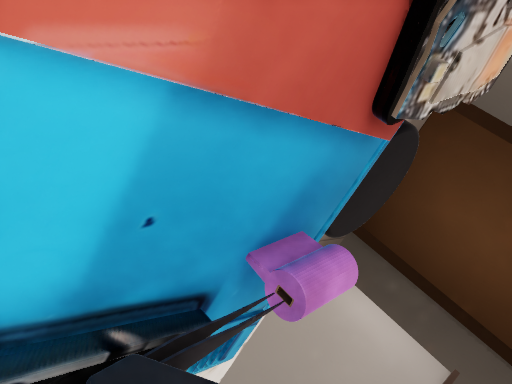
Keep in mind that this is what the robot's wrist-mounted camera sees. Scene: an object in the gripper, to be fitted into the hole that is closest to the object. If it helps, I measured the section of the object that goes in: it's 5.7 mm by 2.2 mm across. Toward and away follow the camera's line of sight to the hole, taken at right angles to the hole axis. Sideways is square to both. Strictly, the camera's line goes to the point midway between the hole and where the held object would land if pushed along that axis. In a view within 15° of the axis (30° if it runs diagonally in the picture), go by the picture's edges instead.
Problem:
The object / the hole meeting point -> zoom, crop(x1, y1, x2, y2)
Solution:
crop(210, 250, 320, 360)
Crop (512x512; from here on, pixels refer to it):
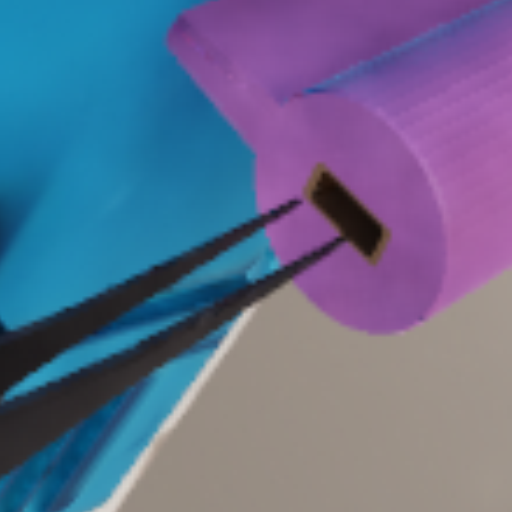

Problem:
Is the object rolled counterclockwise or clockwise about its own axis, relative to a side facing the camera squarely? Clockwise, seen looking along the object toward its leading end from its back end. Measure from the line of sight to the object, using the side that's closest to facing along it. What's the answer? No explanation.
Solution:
Counterclockwise

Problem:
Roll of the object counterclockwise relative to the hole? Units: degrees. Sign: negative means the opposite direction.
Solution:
6.3

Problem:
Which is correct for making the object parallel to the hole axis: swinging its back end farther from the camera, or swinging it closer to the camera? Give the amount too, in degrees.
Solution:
Farther, 5.5°

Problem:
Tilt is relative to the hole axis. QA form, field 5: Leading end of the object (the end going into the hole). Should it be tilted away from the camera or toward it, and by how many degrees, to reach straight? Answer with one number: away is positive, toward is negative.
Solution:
-5.5°
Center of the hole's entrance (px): (346, 214)
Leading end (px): (321, 220)
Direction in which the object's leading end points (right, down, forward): [0.62, -0.17, 0.76]
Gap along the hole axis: 3 mm
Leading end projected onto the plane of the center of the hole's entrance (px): (347, 206)
